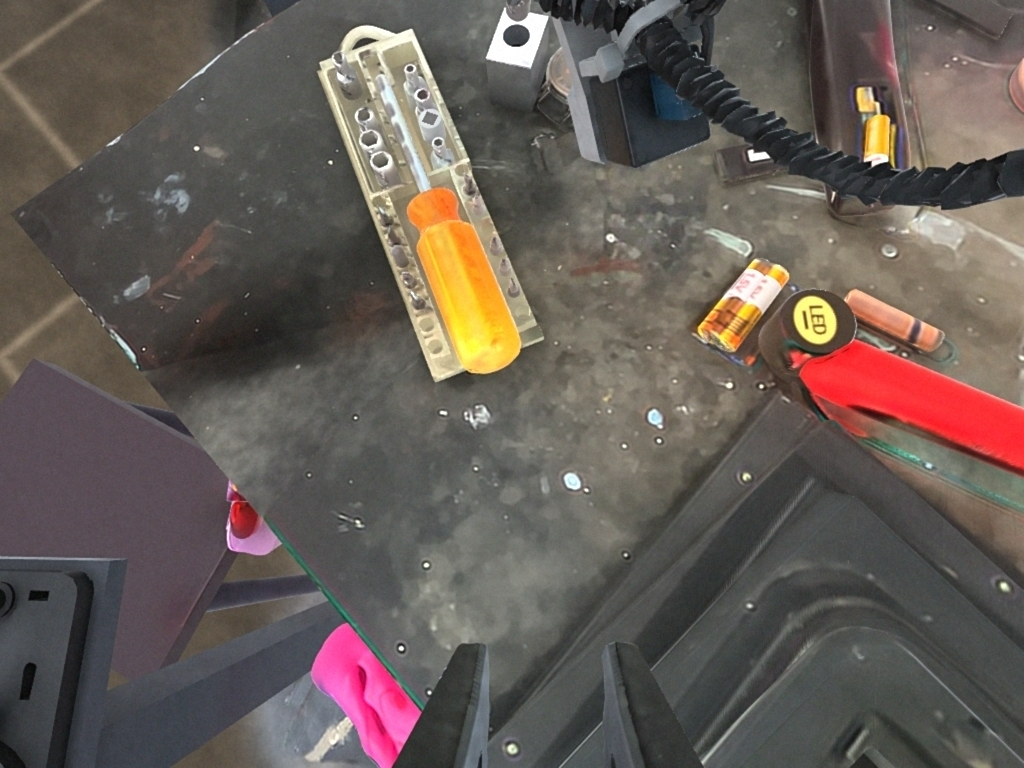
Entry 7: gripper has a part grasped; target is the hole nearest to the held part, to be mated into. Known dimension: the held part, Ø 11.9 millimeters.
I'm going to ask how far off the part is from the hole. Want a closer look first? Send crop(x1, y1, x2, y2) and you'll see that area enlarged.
crop(460, 0, 560, 100)
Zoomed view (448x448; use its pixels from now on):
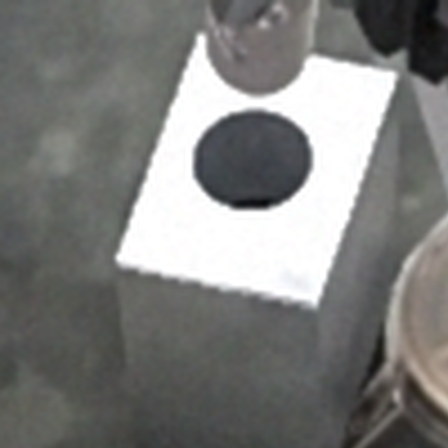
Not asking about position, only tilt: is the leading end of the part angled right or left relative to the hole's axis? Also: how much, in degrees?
Left, 6 deg
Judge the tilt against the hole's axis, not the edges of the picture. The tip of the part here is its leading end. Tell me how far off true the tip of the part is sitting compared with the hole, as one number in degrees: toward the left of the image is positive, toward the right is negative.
6°
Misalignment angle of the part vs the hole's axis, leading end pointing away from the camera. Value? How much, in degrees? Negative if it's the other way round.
15
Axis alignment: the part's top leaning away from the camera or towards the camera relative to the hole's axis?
Towards
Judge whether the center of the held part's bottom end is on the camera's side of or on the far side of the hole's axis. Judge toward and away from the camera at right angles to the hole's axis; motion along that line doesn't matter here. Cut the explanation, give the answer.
Camera's side
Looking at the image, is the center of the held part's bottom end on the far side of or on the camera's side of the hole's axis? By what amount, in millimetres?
Camera's side, 2.8 mm
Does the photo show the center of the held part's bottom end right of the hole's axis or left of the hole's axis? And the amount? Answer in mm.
Right, 1.0 mm
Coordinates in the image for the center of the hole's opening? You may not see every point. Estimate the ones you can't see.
(252, 160)
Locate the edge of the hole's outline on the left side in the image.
(190, 163)
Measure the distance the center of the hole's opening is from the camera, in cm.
35.4 cm
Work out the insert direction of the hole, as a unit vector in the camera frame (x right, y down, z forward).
[0.04, 0.23, 0.97]
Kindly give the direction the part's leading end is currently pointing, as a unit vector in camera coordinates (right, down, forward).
[-0.07, -0.03, 1.00]
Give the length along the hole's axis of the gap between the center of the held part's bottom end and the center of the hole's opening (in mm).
18.2 mm
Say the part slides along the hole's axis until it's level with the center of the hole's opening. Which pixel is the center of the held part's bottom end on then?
(261, 179)
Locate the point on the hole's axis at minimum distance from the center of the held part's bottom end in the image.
(247, 25)
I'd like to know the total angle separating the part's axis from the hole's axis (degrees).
16 deg
